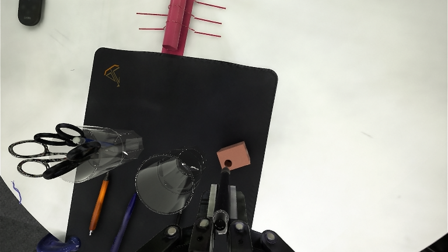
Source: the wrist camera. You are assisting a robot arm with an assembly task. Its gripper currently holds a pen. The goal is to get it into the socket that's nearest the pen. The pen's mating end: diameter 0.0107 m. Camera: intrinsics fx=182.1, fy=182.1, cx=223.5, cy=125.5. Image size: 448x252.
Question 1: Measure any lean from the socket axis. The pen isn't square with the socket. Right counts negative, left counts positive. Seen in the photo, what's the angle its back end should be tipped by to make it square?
5°

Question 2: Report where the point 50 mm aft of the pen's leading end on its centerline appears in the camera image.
x=224, y=179

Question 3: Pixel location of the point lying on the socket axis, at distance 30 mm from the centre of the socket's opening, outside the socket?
x=225, y=167

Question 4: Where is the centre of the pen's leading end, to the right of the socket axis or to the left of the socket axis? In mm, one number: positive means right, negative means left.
2

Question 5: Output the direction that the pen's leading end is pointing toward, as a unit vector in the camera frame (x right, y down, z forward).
[0.04, -0.02, 1.00]

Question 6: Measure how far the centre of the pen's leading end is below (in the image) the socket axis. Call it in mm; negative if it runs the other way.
-4

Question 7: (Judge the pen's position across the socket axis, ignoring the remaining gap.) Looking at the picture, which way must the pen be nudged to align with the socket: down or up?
Down

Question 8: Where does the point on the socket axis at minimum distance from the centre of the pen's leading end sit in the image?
x=224, y=170

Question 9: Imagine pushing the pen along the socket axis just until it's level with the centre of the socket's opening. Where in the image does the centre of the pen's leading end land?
x=229, y=160

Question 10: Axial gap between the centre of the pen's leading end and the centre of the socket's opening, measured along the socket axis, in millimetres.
Can't tell exactly from nearly end-on: probably 23 to 53 mm. A side view would help.

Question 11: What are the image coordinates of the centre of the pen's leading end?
x=226, y=167

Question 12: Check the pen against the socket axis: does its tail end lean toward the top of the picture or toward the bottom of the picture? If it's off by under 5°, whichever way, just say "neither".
neither

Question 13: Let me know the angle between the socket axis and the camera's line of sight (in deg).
13°

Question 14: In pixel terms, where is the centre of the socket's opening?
x=228, y=163
